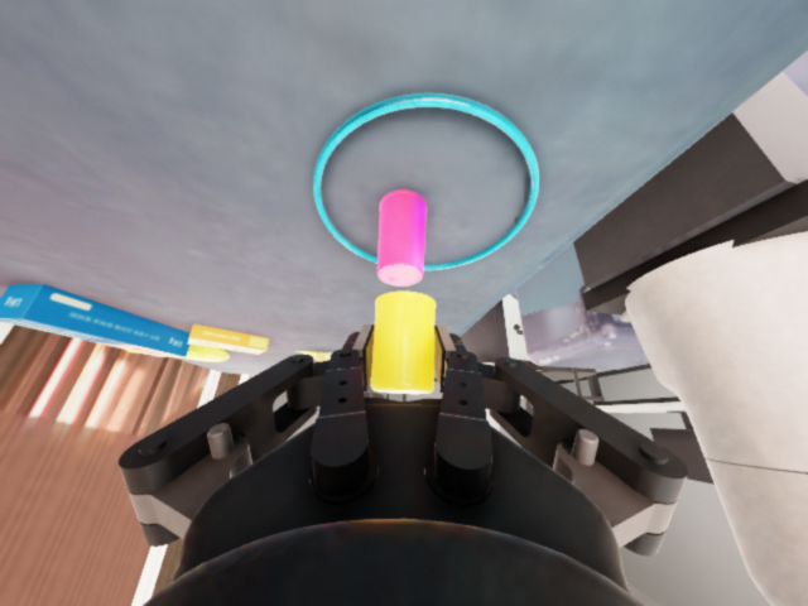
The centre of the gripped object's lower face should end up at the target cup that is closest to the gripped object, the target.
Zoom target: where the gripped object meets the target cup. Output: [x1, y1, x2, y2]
[290, 190, 520, 420]
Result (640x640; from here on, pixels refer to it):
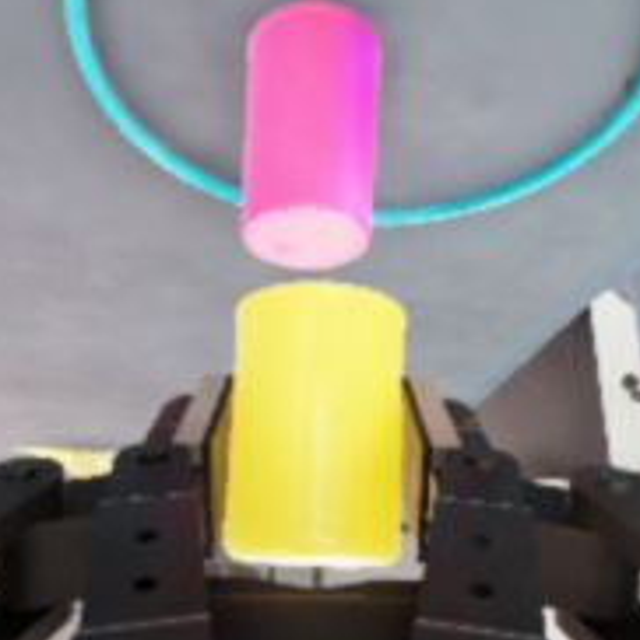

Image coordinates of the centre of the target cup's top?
[305, 243]

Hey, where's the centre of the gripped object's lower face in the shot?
[320, 317]

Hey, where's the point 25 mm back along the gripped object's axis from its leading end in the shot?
[316, 428]

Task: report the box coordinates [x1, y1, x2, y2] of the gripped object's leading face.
[236, 281, 404, 346]

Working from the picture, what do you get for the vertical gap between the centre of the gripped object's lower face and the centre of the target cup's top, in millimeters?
14.2

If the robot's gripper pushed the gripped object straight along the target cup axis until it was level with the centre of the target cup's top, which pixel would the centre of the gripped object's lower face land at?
[322, 261]

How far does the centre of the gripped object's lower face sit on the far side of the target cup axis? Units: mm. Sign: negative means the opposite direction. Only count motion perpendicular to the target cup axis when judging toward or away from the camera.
8.1

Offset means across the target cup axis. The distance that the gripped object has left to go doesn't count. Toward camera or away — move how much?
8.1 mm toward the camera.
